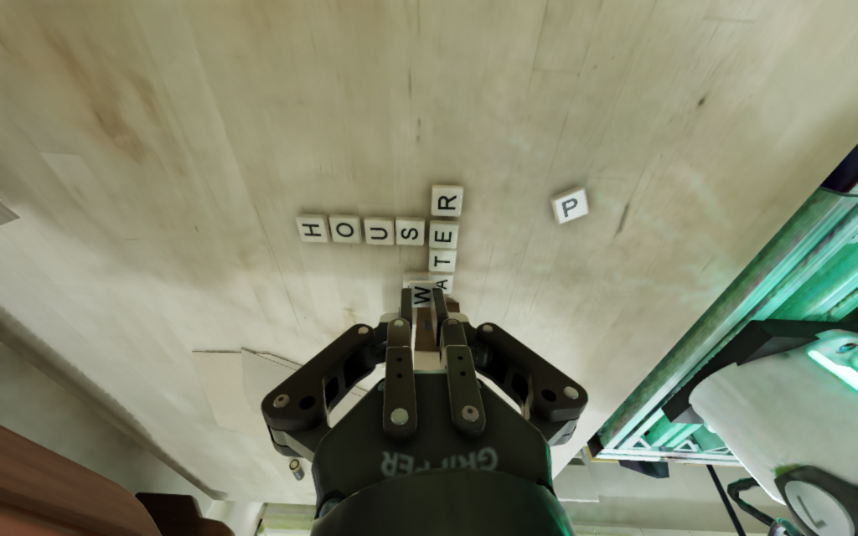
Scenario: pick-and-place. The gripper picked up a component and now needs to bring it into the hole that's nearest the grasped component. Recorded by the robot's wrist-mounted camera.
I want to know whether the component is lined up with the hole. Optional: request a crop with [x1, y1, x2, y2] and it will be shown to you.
[360, 260, 470, 370]
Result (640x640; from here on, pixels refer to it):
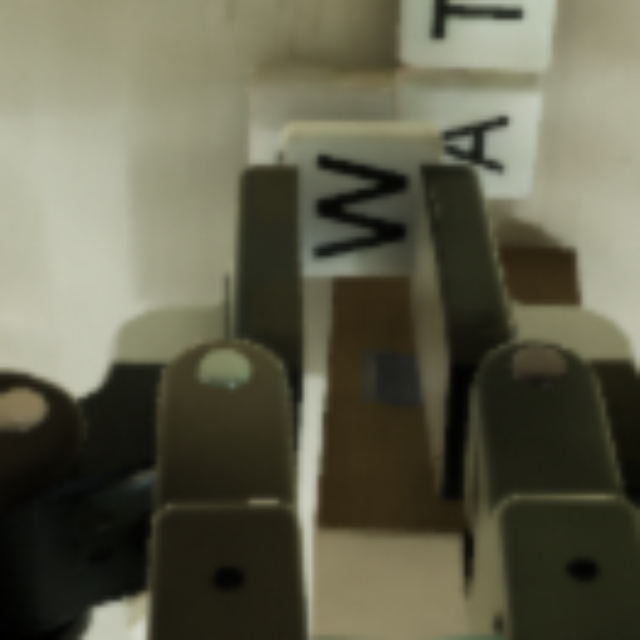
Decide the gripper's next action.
Swing the component's back end 16° toward the camera, pivoting on its leading end. Turn it 5° clockwise, as seen from its back end. Shift the component 14 mm right and 2 mm toward the camera. Then guide it straight in.
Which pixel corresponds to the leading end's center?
(358, 269)
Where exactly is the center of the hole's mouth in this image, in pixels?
(460, 380)
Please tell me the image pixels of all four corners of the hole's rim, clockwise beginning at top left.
(374, 353), (546, 361), (550, 408), (371, 400)
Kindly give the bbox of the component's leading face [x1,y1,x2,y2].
[280, 261, 437, 279]
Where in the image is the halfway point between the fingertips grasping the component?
(359, 229)
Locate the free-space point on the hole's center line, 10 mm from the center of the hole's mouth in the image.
(466, 326)
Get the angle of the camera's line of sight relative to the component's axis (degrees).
62°
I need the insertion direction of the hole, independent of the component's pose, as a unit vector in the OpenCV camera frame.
[-0.04, 0.81, 0.59]
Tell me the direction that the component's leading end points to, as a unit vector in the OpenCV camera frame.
[-0.04, 0.94, 0.34]
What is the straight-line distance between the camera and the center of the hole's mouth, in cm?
20.9 cm
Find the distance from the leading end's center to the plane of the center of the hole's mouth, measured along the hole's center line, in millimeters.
17 mm
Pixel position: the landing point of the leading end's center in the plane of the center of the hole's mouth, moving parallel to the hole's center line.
(354, 364)
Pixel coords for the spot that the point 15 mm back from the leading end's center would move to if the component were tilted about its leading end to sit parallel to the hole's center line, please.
(361, 178)
